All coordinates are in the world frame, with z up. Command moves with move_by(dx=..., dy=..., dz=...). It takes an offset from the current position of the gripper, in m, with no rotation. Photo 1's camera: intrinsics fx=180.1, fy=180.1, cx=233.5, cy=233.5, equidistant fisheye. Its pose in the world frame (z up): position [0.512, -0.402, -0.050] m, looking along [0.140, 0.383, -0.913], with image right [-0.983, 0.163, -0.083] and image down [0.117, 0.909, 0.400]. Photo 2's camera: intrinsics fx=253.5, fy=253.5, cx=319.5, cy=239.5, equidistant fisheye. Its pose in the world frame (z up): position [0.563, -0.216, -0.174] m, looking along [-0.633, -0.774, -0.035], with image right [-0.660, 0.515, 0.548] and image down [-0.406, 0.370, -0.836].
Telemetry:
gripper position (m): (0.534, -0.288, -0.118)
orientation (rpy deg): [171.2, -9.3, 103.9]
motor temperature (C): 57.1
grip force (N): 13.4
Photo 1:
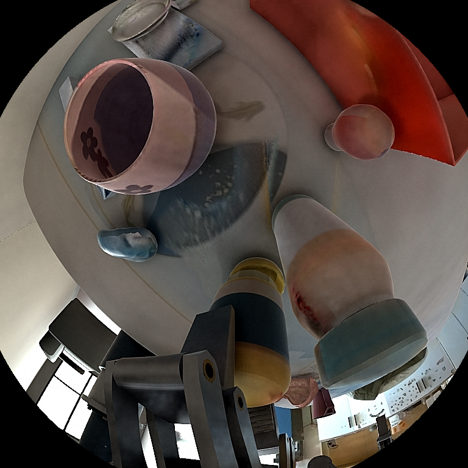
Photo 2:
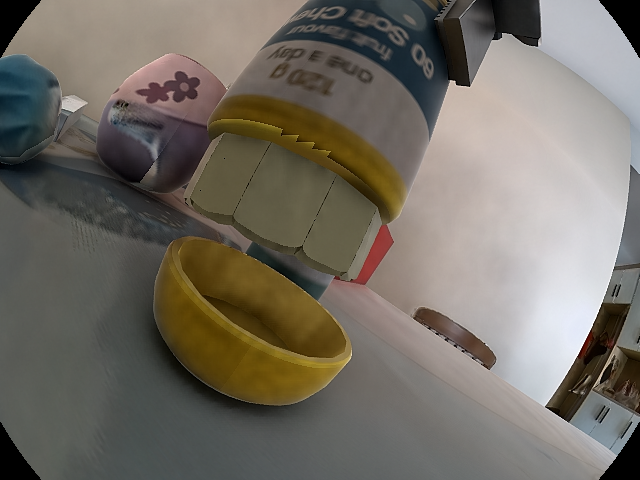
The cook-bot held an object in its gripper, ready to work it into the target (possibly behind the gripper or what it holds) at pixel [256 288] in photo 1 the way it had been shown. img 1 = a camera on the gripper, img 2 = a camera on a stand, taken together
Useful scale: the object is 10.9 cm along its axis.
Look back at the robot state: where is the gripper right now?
(0.534, -0.288, -0.118)

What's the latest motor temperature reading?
57.1 C
